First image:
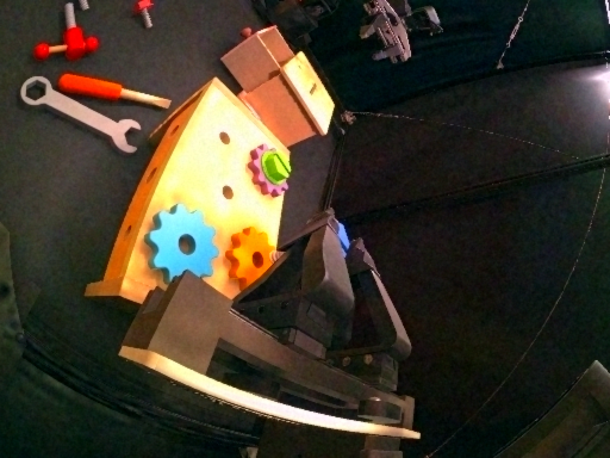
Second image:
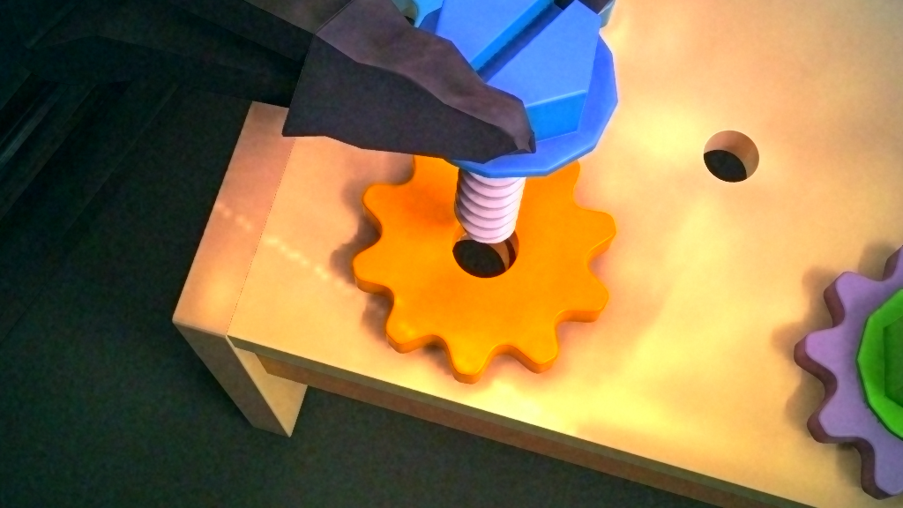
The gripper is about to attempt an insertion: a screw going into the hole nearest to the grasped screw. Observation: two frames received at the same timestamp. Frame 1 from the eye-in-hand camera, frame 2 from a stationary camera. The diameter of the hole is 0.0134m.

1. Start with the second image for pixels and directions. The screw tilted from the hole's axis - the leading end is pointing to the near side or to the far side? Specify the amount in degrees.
9 deg to the near side

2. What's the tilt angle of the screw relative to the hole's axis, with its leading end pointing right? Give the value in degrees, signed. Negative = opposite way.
-2

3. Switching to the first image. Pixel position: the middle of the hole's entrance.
x=258, y=259

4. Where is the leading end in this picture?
x=273, y=257

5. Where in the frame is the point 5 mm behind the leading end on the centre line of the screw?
x=278, y=255

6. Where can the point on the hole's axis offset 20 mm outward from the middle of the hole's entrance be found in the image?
x=277, y=256

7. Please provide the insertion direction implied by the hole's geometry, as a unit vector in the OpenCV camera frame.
[-0.84, 0.20, 0.51]

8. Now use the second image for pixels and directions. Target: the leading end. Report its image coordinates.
x=487, y=220

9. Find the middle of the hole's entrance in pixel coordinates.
x=485, y=245

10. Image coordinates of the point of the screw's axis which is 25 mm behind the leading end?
x=499, y=154

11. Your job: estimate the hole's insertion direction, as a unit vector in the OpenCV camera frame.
[-0.01, 0.29, 0.96]

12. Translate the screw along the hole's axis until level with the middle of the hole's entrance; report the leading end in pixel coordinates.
x=484, y=245

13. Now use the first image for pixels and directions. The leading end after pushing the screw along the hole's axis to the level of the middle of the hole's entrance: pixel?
x=258, y=260

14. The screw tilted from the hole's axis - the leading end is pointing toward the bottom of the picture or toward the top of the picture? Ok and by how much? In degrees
4 deg down

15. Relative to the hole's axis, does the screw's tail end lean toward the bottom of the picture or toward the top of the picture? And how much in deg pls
4 deg up
